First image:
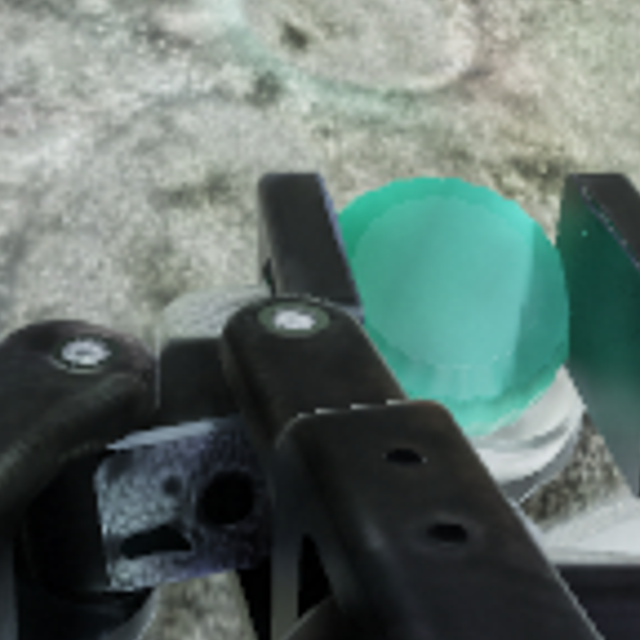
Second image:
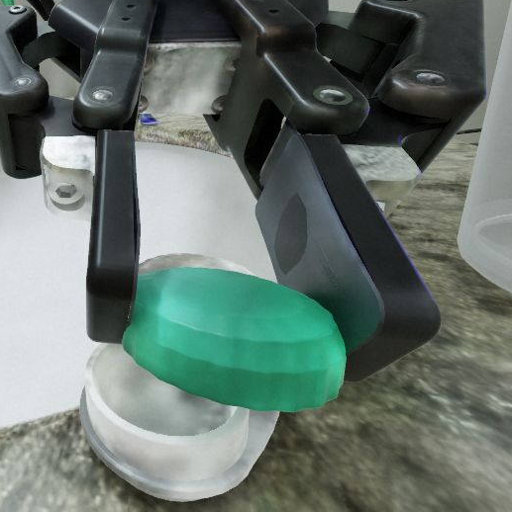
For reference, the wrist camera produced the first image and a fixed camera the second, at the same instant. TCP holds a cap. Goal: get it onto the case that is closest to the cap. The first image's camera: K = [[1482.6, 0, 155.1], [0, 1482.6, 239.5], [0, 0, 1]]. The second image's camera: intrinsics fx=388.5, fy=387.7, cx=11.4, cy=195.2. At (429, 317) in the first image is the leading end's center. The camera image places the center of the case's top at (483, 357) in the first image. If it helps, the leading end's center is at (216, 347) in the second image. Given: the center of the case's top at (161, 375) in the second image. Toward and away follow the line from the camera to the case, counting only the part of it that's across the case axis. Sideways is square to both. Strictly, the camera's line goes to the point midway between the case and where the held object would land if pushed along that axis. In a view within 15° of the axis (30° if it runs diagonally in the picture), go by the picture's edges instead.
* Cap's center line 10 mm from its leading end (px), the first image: (446, 279)
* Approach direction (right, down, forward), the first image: [-0.12, 0.62, 0.77]
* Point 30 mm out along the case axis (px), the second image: (158, 219)
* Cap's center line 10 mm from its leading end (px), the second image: (221, 290)
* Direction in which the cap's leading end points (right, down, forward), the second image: [0.00, 0.99, 0.14]
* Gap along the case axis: 6.9 mm
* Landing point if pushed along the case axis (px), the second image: (215, 380)
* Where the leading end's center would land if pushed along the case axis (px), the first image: (414, 350)
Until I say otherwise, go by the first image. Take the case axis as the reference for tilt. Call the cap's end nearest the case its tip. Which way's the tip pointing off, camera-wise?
Away from the camera.
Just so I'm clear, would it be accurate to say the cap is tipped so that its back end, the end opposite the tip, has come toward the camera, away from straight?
Yes
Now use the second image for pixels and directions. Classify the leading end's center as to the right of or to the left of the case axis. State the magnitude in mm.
8.7 mm right
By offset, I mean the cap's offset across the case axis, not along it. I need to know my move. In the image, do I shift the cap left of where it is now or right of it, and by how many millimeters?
Left of it, 8.7 mm
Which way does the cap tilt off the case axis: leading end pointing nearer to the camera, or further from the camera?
Nearer
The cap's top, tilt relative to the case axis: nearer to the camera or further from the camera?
Further
